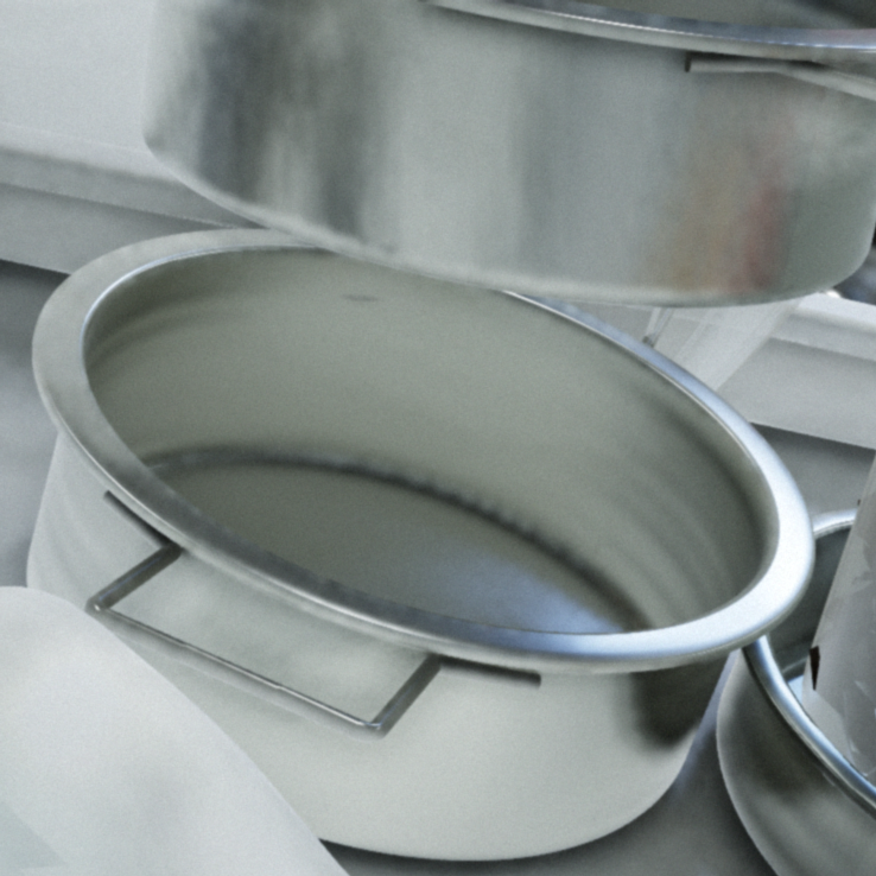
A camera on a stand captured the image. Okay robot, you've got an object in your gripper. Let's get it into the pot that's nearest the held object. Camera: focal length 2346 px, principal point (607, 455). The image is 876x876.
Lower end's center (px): (506, 189)
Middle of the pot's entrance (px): (440, 418)
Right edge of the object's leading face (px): (861, 257)
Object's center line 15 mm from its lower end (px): (529, 63)
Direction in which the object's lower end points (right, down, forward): [-0.18, 0.92, 0.35]
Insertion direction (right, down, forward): [-0.31, 0.84, 0.44]
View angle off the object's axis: 75°
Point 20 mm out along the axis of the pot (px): (487, 275)
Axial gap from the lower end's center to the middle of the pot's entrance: 31 mm
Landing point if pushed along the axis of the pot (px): (431, 417)
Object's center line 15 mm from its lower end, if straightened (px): (545, 71)
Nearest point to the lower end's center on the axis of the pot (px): (516, 191)
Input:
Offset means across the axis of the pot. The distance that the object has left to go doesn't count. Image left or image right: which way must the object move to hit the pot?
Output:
Image right
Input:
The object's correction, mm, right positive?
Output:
1 mm
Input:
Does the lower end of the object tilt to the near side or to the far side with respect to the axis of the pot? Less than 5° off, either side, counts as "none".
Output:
Near side
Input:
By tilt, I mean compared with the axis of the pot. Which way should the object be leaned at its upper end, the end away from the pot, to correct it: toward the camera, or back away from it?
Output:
Toward the camera
